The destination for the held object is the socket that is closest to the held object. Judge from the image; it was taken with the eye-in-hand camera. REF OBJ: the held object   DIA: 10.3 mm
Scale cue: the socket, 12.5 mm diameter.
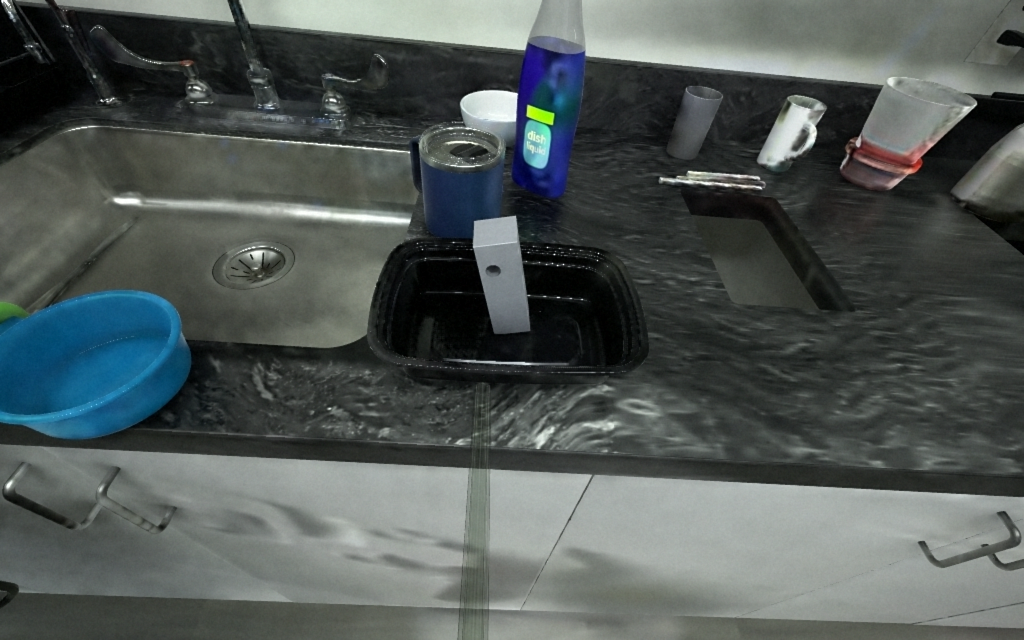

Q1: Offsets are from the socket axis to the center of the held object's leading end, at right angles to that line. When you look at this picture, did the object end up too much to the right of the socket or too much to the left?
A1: left
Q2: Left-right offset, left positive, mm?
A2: 6.5 mm
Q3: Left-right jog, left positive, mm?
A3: -6.5 mm
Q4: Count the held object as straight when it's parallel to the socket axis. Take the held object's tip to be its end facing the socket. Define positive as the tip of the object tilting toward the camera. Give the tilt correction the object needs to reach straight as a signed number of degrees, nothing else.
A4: 19
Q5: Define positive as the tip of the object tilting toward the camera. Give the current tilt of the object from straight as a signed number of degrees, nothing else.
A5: -19
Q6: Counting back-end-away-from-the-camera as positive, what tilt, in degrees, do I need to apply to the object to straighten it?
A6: 19 degrees
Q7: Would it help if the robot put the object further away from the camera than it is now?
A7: Yes
